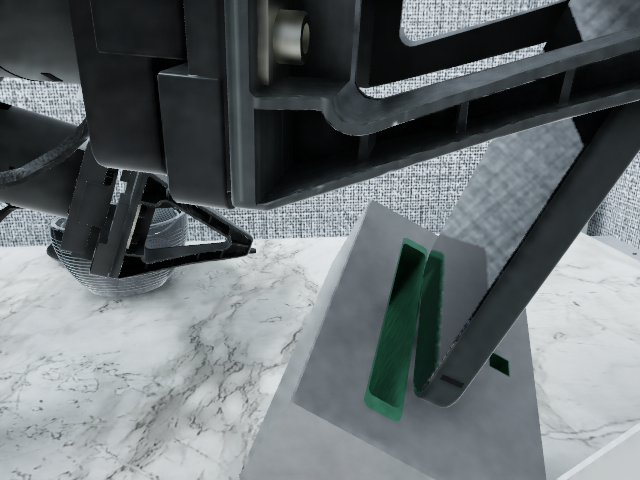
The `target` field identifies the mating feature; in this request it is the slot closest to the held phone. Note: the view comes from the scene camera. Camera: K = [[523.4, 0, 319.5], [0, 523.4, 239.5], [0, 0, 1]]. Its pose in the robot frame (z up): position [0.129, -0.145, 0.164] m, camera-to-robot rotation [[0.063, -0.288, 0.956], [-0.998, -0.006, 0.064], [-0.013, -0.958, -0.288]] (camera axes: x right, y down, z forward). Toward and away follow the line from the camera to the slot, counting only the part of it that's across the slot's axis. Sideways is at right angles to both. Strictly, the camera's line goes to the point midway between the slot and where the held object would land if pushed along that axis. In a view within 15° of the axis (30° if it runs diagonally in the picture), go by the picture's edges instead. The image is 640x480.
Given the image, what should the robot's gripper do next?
Tilt the held phone's tail end 6° right, pivoting on its leading end. Shift the held phone 9.2 mm left and 5.2 mm farther from the camera. Then push it straight in.
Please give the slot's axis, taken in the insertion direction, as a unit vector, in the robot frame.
[0.30, 0.44, -0.85]
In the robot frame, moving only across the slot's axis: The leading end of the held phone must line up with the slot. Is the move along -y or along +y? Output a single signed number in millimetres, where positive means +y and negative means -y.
4.7
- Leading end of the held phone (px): [429, 328]
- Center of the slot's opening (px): [402, 310]
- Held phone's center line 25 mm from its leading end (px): [472, 260]
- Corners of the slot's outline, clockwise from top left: [403, 242], [426, 254], [400, 410], [367, 392]
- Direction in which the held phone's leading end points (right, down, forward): [-0.34, 0.80, 0.50]
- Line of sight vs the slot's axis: 55°
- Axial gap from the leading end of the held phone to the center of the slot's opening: 4.6 mm
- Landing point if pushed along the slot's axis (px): [420, 338]
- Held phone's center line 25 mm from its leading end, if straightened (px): [480, 267]
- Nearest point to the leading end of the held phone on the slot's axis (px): [410, 300]
